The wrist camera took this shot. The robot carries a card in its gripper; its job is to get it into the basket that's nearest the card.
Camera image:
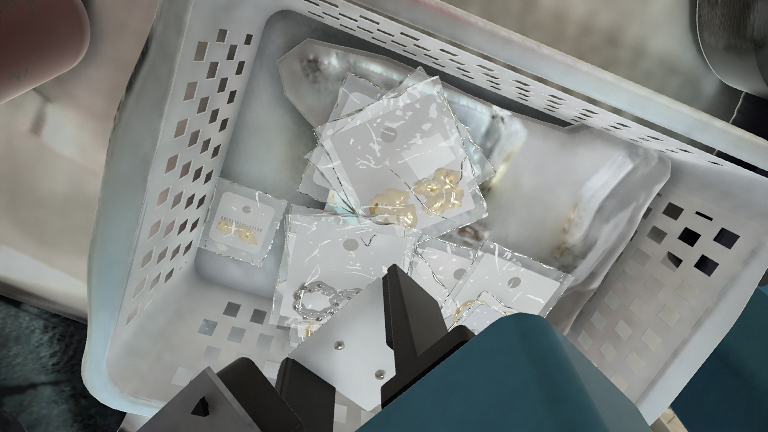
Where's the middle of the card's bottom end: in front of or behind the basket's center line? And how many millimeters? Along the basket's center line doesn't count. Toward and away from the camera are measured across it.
Behind, 9.1 mm
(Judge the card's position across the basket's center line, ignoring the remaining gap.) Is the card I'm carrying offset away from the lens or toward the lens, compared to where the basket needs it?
It's offset away from the lens.
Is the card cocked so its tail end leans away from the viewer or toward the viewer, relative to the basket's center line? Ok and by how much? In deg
0°
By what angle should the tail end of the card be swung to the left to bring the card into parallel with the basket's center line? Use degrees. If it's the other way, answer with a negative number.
0
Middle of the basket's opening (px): (438, 293)
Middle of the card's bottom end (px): (373, 348)
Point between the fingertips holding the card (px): (357, 333)
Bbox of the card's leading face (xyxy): [287, 276, 457, 411]
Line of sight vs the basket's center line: 36°
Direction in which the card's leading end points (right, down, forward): [-0.08, -0.45, 0.89]
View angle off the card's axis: 40°
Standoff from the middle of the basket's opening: 14.3 mm
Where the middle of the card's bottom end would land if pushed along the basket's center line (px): (370, 324)
